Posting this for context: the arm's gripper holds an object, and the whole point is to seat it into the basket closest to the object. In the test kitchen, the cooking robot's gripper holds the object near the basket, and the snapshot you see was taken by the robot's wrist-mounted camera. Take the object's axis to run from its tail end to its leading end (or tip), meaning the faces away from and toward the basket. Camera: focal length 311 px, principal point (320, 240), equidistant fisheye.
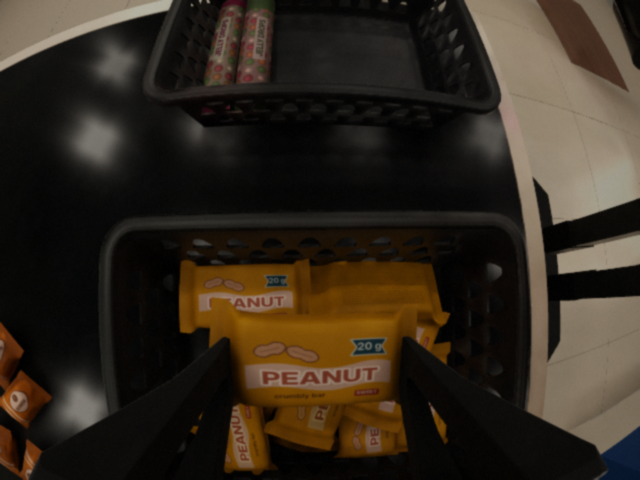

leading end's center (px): (316, 354)
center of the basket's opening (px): (325, 403)
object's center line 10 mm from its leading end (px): (317, 366)
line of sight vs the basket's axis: 21°
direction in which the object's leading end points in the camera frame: [-0.07, -0.07, 0.99]
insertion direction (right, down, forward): [-0.06, 0.17, 0.98]
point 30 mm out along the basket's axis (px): (333, 435)
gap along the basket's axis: 6.2 mm
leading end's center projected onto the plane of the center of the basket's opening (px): (315, 351)
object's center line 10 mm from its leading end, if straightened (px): (317, 360)
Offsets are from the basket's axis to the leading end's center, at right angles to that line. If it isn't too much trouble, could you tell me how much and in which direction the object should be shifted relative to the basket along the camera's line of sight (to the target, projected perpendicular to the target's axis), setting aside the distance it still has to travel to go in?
22.1 mm away from the camera
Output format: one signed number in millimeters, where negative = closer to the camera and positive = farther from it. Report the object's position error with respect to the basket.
-22.1
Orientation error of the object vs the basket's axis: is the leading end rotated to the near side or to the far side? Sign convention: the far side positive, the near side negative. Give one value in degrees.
-13
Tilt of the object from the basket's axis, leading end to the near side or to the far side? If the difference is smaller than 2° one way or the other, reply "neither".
near side
